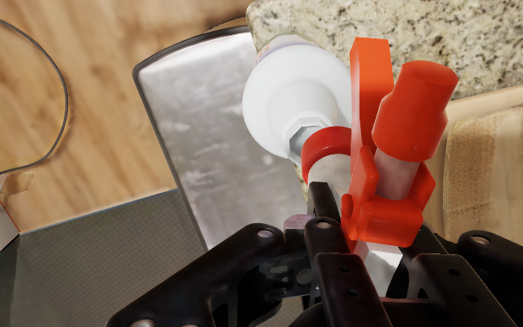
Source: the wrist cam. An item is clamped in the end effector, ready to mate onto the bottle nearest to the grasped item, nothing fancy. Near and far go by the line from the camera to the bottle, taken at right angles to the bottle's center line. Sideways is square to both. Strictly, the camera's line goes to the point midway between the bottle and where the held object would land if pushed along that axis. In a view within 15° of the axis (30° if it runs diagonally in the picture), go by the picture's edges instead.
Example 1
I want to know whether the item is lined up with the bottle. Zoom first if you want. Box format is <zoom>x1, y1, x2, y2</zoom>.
<zoom>260, 110, 440, 290</zoom>
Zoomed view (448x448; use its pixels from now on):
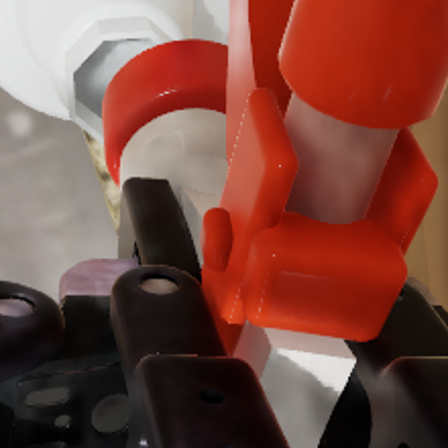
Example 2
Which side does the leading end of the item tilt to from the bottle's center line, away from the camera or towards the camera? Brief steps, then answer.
Leading end at [184, 109]
50 mm back along its center line: [218, 294]
If it were straight, that would be at [232, 227]
The difference has a component of 64.9 px away from the camera
At about 5.53 px/mm, that's 64.9 / 5.53 = 11.7 mm
Its tail end leans asin(11.7 / 50) = 14° that way, so its leading end points towards the camera
=> towards
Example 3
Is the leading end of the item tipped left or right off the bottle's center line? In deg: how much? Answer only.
6 deg right
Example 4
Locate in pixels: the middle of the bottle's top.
[128, 90]
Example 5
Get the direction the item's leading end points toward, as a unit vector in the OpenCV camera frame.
[0.04, -0.61, 0.79]
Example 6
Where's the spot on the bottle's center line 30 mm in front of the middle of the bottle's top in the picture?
[143, 146]
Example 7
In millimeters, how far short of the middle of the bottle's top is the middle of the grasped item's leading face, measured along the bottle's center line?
13.3 mm
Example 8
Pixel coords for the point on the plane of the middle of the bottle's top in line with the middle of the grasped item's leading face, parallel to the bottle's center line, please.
[175, 86]
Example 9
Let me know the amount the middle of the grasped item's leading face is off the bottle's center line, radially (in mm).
10.0
